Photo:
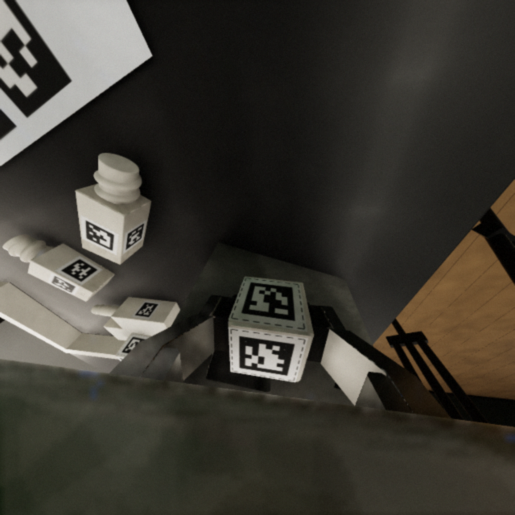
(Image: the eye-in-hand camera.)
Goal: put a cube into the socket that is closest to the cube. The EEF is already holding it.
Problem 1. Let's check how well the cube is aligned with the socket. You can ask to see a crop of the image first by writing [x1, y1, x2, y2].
[190, 280, 370, 460]
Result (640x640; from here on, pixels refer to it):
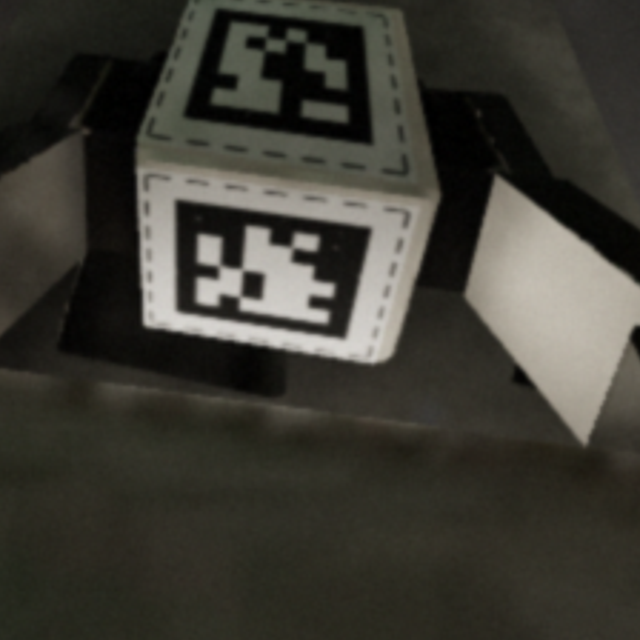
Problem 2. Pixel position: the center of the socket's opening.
(192, 246)
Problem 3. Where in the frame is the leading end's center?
(272, 230)
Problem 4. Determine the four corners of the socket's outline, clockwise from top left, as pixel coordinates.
(121, 126), (295, 171), (285, 401), (52, 349)
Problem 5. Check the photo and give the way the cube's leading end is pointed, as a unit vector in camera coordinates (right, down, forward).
[-0.05, 0.89, 0.45]
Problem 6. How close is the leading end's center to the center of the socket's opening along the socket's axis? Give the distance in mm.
12 mm
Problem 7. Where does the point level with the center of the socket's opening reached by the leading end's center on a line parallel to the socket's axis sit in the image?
(250, 260)
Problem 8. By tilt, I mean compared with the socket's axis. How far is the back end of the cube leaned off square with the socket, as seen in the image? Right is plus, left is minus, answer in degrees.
-12°
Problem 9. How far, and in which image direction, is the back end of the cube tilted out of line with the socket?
12° to the left
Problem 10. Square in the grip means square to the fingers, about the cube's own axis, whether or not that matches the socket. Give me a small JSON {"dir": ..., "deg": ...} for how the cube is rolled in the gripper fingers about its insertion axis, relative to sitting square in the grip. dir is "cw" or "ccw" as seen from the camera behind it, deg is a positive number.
{"dir": "cw", "deg": 2}
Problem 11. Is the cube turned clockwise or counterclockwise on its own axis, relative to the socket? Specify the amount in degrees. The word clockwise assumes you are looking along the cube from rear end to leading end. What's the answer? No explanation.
2° clockwise
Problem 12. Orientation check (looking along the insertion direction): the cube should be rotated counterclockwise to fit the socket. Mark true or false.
True
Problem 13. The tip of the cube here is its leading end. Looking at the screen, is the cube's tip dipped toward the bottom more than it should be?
Yes
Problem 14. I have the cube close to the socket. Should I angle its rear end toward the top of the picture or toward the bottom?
Bottom
